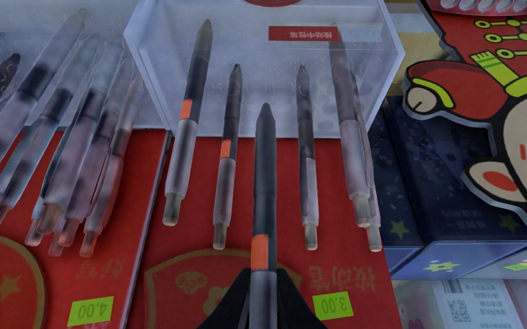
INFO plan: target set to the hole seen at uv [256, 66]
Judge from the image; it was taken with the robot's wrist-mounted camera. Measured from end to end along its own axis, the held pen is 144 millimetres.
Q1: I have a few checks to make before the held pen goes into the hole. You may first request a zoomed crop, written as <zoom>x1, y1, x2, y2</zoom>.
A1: <zoom>210, 50, 330, 170</zoom>
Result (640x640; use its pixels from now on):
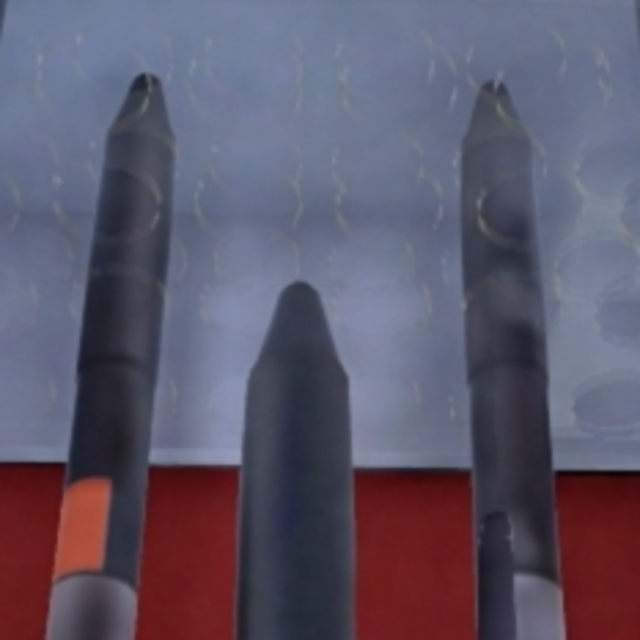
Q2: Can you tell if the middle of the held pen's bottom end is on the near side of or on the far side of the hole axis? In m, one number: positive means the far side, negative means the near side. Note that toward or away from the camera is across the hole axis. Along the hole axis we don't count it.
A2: 0.0029
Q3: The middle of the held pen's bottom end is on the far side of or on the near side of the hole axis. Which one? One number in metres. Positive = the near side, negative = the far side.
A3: -0.0029
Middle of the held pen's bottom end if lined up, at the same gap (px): (238, 266)
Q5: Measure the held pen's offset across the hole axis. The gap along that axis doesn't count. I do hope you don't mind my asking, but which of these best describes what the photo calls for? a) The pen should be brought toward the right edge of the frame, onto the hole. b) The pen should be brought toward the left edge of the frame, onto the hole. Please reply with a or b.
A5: b
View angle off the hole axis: 37°
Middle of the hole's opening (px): (245, 89)
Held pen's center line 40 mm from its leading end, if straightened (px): (295, 607)
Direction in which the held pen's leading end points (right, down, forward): [0.02, -0.83, 0.56]
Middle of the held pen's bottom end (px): (299, 289)
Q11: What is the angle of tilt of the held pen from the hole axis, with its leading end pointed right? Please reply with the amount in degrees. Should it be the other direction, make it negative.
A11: 0
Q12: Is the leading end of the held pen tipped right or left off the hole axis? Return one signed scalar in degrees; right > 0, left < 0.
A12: 0
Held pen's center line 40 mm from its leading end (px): (294, 607)
